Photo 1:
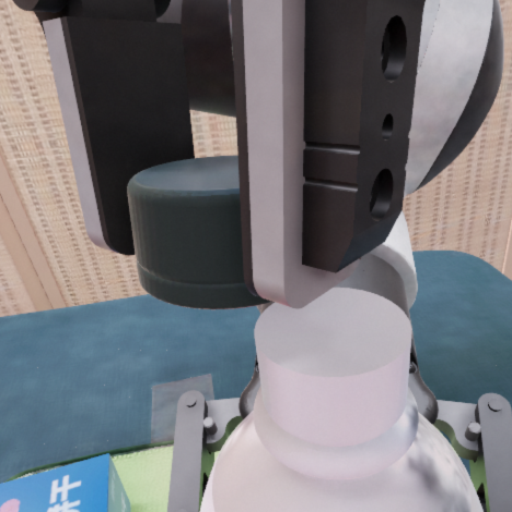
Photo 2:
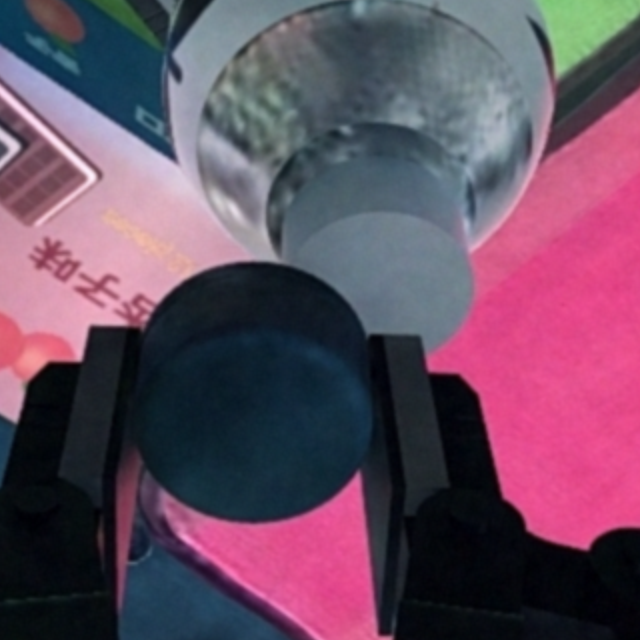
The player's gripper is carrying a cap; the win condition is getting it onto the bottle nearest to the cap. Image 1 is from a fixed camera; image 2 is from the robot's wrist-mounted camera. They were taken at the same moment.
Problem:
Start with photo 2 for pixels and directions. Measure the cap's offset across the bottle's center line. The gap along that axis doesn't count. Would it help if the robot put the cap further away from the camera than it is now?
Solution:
No

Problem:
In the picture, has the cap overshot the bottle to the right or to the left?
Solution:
It has overshot to the left.

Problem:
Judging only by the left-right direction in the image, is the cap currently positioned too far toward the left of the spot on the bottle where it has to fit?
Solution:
Yes

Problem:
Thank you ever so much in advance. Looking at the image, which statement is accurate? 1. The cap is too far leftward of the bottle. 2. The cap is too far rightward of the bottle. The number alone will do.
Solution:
1

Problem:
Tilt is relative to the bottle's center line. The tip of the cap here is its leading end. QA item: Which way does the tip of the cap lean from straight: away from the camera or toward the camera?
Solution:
The tip leans 5° away from the camera.

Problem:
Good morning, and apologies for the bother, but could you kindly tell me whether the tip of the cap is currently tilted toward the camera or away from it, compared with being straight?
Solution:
Away
